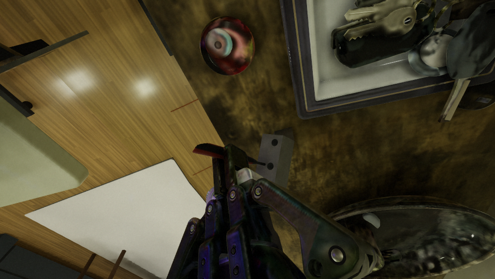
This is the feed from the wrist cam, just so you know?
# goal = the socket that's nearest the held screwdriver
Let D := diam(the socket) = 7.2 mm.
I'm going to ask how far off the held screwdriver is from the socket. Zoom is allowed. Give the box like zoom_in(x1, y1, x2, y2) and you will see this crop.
zoom_in(220, 120, 320, 220)
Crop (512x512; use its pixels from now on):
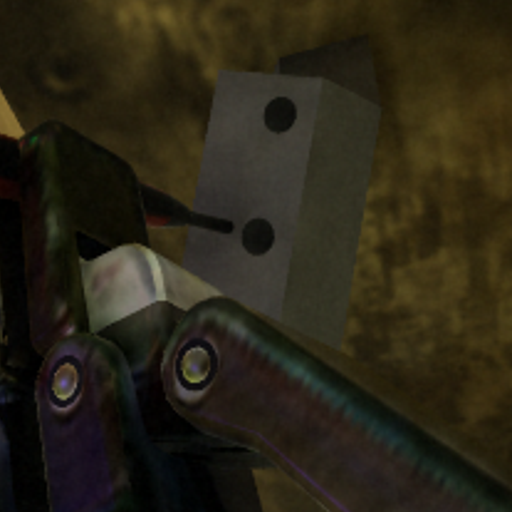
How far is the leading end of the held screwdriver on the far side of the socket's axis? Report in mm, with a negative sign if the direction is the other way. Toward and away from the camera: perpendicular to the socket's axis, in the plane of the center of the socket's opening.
7.0
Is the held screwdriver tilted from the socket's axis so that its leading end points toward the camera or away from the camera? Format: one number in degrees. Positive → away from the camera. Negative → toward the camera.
0
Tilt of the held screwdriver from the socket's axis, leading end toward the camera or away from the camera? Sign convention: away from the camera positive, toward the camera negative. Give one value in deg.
0
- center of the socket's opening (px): (257, 236)
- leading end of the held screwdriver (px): (227, 227)
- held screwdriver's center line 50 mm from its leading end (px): (65, 188)
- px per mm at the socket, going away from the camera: 4.5
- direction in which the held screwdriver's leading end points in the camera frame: [0.58, 0.22, 0.78]
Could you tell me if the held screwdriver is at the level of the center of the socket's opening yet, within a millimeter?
yes
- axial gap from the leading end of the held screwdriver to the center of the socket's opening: 0.0 mm
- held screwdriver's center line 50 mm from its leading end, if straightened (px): (63, 191)
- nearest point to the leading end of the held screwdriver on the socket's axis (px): (257, 236)
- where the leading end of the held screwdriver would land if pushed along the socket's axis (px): (227, 227)
